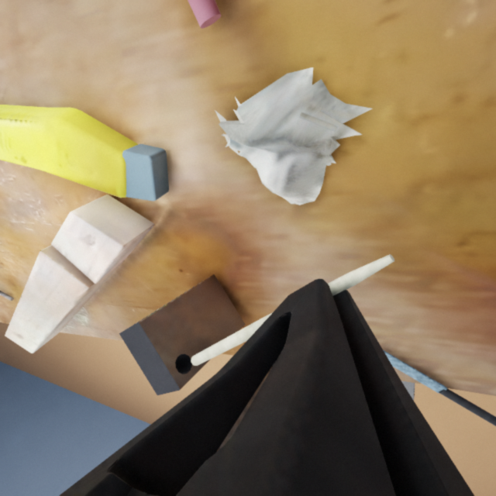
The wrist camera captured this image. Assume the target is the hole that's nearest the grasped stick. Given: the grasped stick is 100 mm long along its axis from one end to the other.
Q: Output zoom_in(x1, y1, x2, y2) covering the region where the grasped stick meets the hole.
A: zoom_in(160, 310, 260, 410)
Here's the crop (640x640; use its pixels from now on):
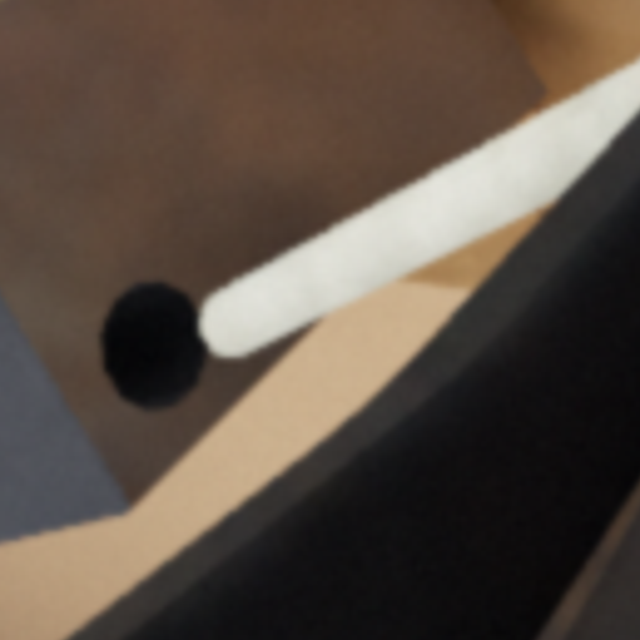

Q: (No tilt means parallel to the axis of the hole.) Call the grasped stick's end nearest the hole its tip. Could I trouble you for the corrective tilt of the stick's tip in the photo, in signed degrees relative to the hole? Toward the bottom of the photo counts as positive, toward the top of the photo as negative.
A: -4.9°

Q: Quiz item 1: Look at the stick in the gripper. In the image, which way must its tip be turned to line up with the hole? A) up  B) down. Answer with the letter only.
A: A

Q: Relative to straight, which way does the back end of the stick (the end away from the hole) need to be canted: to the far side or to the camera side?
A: Far side

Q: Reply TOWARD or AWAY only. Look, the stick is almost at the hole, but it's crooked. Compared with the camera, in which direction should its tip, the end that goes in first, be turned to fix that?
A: TOWARD

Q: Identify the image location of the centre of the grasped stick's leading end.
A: [229, 323]

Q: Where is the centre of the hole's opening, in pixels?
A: [155, 344]

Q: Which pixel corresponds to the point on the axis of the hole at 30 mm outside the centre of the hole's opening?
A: [399, 262]

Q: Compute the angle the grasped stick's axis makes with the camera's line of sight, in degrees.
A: 31.9

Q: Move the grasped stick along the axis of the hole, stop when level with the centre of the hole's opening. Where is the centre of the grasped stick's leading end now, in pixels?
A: [158, 347]
